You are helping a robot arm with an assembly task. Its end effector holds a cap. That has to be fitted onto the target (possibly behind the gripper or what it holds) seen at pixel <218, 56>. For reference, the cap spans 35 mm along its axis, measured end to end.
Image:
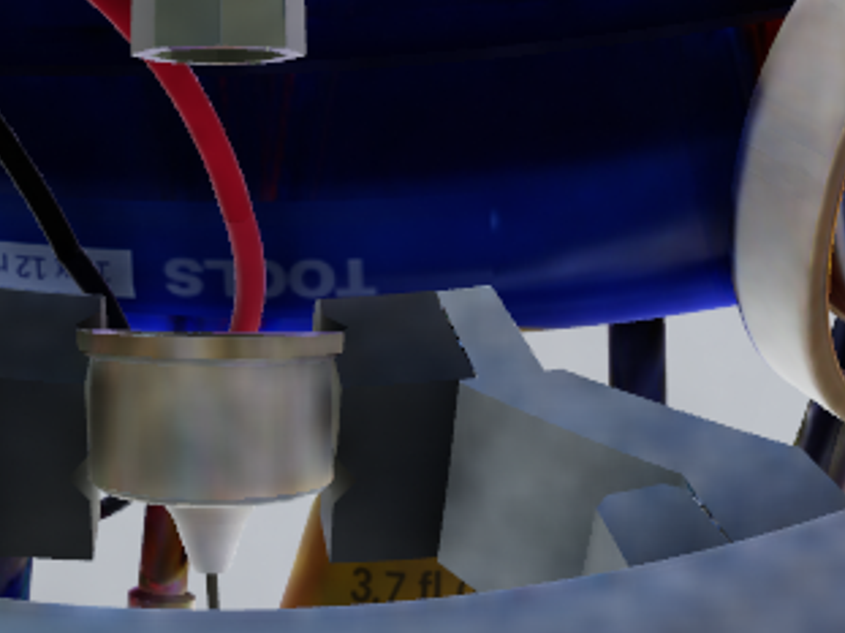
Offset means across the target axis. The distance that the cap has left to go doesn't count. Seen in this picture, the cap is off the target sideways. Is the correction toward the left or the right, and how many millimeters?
Toward the right, 0.8 mm

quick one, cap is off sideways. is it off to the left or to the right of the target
to the left

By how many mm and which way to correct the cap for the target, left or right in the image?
0.8 mm right

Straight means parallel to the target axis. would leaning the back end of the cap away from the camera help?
yes

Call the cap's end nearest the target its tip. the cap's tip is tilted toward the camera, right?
no

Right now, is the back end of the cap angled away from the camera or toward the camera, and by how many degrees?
Toward the camera, 7 degrees
